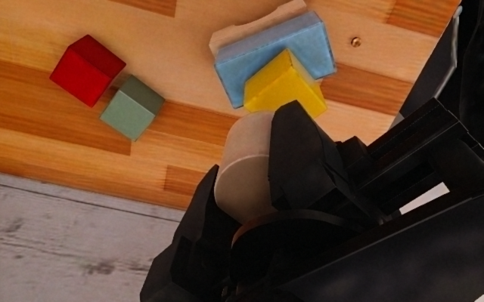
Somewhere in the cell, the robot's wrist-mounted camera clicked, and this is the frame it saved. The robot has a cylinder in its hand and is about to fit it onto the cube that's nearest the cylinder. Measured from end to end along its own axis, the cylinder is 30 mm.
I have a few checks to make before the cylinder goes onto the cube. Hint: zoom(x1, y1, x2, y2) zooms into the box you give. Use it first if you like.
zoom(150, 10, 380, 240)
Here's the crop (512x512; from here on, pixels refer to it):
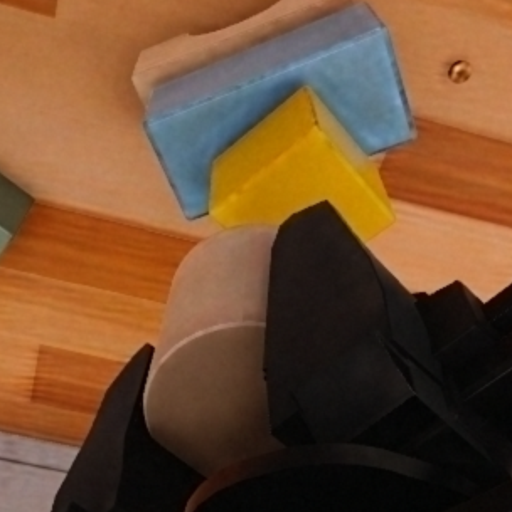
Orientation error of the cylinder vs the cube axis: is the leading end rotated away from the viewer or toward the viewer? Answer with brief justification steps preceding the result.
If it were straight, the cylinder would be seen about 32° from end-on
It's seen about 30° from end-on
Its back end leans 32 - 30 = 2° toward the viewer, so its leading end points away from the viewer
Answer: Away
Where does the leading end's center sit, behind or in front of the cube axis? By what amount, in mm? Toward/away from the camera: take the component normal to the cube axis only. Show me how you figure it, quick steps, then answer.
Leading end at [258, 301], cube at [302, 218]
Gap along the axis ≈ 40.3 mm
Pushed straight on, it lands at [253, 198]
Its miss has a component of 25.3 px toward the viewer
Scale that way ≈ 4.29 px/mm
Offset = 25.3 / 4.29 = 5.9 mm
Answer: In front, 5.9 mm
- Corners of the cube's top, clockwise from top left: [206, 214], [317, 125], [399, 222], [290, 299]
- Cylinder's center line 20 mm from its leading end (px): [256, 370]
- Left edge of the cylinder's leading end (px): [171, 308]
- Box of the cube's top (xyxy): [206, 125, 399, 299]
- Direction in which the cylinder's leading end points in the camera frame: [0.08, -0.52, 0.85]
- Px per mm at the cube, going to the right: 4.7
